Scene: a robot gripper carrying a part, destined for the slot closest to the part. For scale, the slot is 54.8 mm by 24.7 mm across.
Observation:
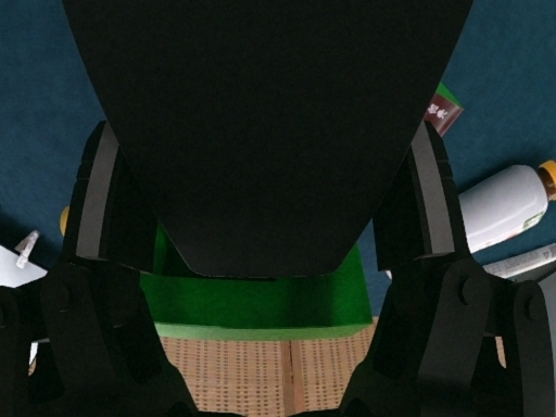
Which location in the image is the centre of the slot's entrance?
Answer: (219, 251)

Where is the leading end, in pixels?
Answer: (264, 249)

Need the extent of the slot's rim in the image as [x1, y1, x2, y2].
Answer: [149, 222, 287, 281]

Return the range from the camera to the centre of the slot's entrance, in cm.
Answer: 11.7 cm

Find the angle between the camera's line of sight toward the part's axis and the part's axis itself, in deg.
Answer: 25

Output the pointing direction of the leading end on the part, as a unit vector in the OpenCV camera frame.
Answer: [-0.04, 0.55, 0.84]

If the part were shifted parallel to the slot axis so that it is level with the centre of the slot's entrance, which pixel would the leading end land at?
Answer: (261, 259)

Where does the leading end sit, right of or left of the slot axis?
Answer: Right

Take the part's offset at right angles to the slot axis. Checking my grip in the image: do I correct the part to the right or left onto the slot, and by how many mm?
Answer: Left, 17.4 mm

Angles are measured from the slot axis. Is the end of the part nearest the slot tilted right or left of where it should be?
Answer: right

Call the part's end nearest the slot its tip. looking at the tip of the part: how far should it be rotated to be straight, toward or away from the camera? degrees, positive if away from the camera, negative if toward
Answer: -5°

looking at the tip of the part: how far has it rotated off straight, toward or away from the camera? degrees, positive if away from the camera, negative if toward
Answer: +5°

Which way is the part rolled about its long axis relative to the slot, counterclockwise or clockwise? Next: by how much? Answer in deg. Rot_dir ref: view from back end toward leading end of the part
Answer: 1° clockwise
